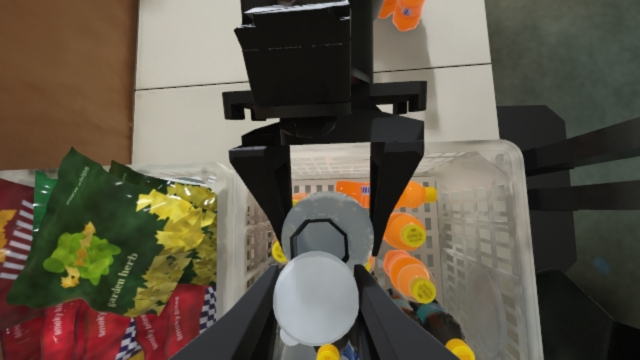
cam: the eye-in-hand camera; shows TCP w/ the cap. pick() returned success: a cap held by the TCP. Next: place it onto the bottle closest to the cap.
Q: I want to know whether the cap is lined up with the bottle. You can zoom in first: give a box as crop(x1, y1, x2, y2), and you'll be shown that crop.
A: crop(230, 140, 450, 360)
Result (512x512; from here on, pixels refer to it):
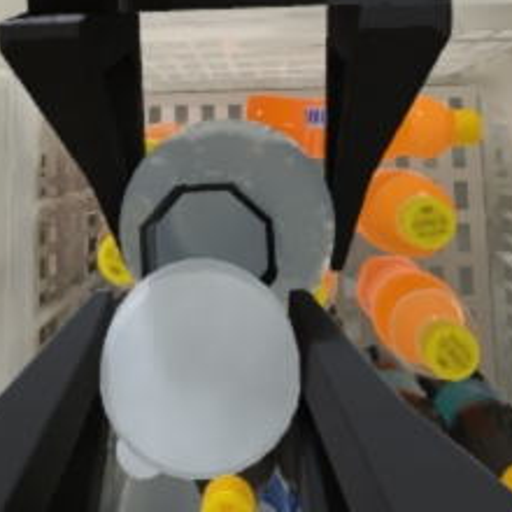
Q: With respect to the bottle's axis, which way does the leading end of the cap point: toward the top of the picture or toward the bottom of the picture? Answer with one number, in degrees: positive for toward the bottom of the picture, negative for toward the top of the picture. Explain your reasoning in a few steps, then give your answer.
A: Leading end at (200, 350)
10 mm back along its center line: (200, 371)
If it were straight, that would be at (194, 370)
The difference has a component of 0.9 px toward the bottom of the picture
At about 7.05 px/mm, that's 0.9 / 7.05 = 0.1 mm
Its tail end leans asin(0.1 / 10) = 1° that way, so its leading end points toward the top of the picture
Answer: -1
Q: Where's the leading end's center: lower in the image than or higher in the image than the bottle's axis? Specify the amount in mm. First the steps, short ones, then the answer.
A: Leading end at (200, 350), bottle at (206, 252)
Gap along the axis ≈ 3.9 mm
Pushed straight on, it lands at (203, 343)
Its miss has a component of 91.3 px toward the bottom of the picture
Scale that way ≈ 6.03 px/mm
Offset = 91.3 / 6.03 = 15.1 mm
Answer: Lower, 15.1 mm
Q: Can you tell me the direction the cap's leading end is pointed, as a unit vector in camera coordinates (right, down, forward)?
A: [-0.01, 0.09, 1.00]
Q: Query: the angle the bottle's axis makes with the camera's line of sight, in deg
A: 10°
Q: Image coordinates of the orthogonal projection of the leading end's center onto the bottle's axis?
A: (204, 255)
